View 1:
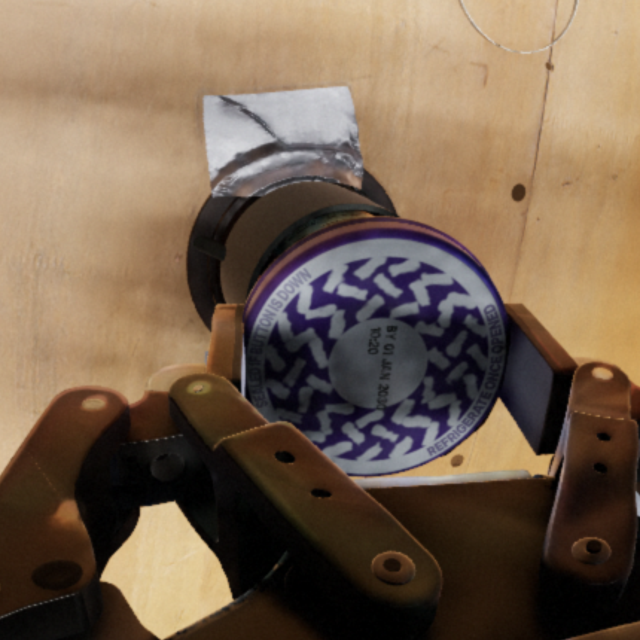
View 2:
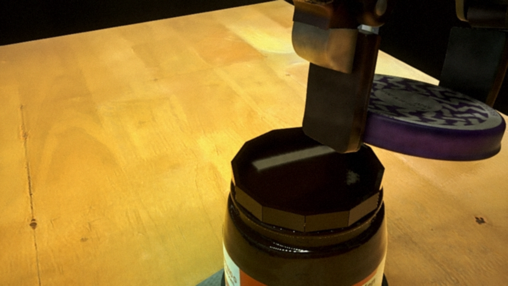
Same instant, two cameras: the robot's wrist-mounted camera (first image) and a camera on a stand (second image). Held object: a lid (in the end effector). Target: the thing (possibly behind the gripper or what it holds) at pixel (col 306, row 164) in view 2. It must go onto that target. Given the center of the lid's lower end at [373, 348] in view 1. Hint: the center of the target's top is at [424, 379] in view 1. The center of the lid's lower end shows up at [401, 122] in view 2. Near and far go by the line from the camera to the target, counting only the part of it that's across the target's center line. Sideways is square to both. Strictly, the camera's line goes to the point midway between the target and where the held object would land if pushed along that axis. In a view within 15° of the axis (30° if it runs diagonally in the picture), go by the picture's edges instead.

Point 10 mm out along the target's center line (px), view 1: [440, 393]
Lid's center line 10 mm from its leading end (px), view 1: [379, 366]
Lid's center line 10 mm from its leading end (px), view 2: [408, 96]
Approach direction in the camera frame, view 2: [0.03, 0.84, 0.54]
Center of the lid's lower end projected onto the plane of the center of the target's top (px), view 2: [393, 168]
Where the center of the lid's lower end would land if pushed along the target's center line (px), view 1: [344, 320]
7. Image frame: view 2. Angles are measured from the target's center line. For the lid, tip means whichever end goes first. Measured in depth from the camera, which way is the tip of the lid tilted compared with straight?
Toward the camera
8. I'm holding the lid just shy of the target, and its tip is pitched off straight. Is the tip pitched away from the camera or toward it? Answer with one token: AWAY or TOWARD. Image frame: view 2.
TOWARD
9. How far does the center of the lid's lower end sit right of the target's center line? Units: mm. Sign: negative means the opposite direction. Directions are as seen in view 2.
33
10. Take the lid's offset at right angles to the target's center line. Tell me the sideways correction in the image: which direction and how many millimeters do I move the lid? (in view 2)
Left, 33 mm
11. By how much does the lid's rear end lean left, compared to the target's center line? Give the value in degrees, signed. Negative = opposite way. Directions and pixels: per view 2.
-7
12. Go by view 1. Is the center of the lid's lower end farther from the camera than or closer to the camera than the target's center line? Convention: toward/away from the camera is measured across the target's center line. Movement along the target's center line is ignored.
Closer
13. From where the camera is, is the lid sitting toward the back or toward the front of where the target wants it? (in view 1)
front
